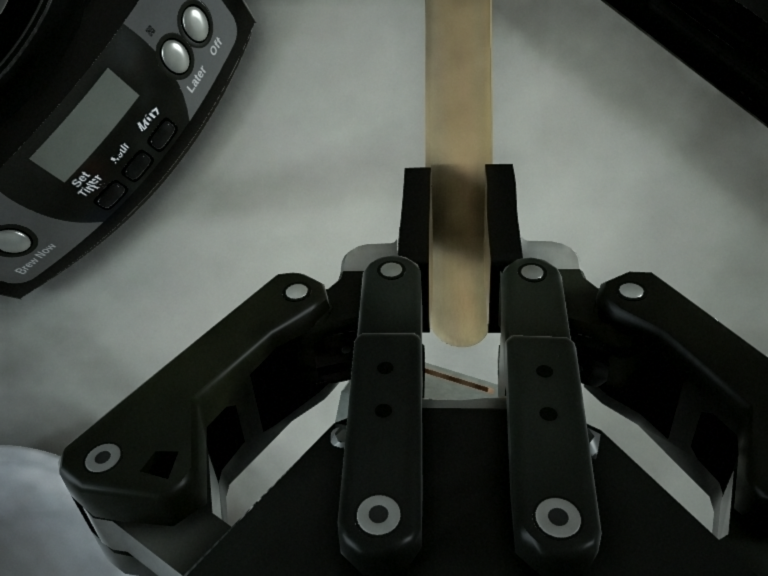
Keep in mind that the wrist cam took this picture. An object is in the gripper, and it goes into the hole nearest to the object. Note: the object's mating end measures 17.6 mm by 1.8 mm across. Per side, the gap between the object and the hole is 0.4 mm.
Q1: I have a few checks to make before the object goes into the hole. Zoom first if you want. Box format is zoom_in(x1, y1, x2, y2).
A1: zoom_in(290, 170, 640, 520)
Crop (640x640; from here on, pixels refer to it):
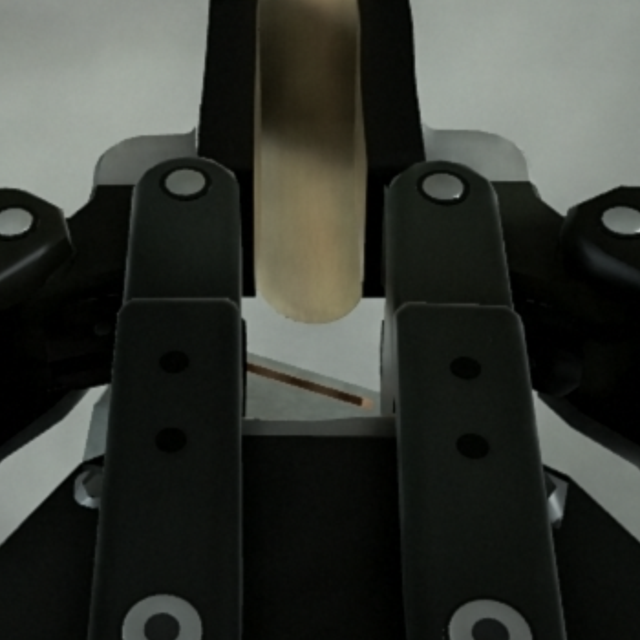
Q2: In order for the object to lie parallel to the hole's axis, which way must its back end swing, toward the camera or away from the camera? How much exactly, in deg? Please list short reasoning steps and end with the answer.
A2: If it were straight, the object would be seen about 65° from end-on
It's seen about 60° from end-on
Its back end leans 65 - 60 = 5° toward the camera, so its leading end points away from the camera
So: Away, 5°
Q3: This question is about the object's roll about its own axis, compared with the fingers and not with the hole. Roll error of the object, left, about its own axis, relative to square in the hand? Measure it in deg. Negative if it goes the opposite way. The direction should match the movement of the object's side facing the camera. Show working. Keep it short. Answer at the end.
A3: Across its leading end, its midline runs from [277, 317] to [340, 325]
Square in the fingers, that would run from [276, 321] to [341, 321]
So it's rolled about 14° left
So: 14
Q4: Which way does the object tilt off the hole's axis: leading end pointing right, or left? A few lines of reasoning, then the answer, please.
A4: Leading end at [308, 321]
30 mm back along its center line: [308, 141]
If it were straight, that would be at [357, 141]
The difference has a component of 46.7 px left
At about 6.96 px/mm, that's 46.7 / 6.96 = 6.7 mm
Its back end leans asin(6.7 / 30) = 13° that way, so its leading end points right
So: Right
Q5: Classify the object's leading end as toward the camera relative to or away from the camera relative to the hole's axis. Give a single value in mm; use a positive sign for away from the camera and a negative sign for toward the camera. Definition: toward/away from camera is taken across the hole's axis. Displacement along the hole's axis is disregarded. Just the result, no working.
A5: 10.9
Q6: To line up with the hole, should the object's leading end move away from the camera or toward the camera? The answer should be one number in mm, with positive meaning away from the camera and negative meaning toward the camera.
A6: -10.9
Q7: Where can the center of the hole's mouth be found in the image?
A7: [301, 383]
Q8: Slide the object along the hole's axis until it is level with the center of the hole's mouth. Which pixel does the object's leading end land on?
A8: [301, 349]
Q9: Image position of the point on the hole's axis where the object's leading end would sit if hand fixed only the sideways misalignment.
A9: [309, 355]
